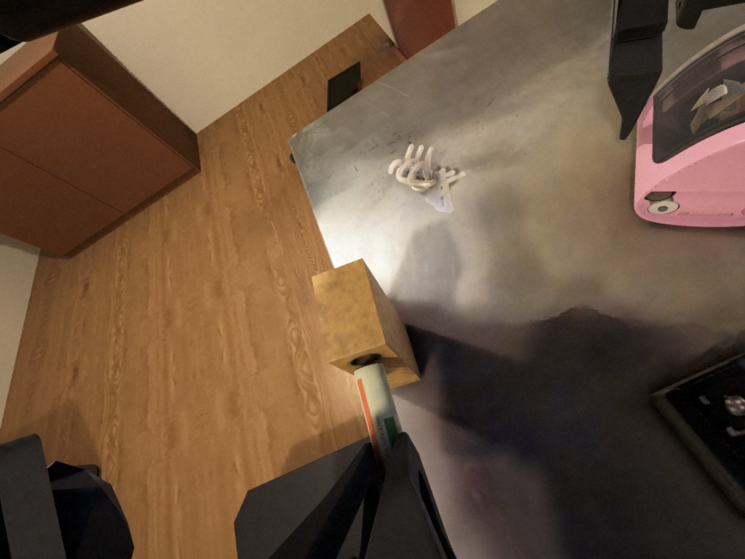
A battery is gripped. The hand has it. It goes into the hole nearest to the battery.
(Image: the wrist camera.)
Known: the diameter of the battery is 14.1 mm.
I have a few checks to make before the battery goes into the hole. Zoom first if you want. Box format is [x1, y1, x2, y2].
[280, 320, 420, 460]
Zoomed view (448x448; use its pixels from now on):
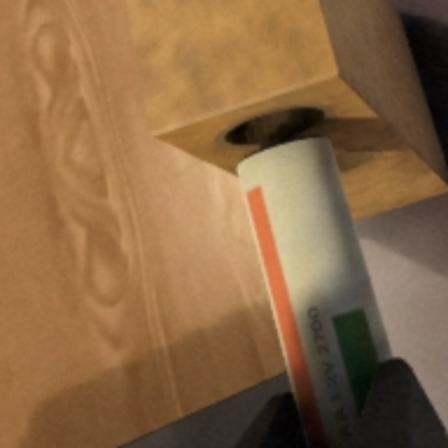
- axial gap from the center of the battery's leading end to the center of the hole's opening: 2 mm
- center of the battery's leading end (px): [282, 149]
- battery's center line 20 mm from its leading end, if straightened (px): [315, 290]
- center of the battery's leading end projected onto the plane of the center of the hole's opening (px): [278, 132]
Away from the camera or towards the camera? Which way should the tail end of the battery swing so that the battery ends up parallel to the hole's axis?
towards
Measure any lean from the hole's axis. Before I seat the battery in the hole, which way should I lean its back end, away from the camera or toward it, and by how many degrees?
Toward the camera, by 3 degrees.
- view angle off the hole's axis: 75°
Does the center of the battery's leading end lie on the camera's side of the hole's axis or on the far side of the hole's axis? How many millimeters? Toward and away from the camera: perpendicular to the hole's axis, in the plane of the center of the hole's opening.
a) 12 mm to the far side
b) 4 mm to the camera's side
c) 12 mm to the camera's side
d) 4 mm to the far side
d
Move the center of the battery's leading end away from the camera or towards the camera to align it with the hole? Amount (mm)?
4 mm towards
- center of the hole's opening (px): [275, 126]
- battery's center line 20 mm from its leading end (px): [320, 290]
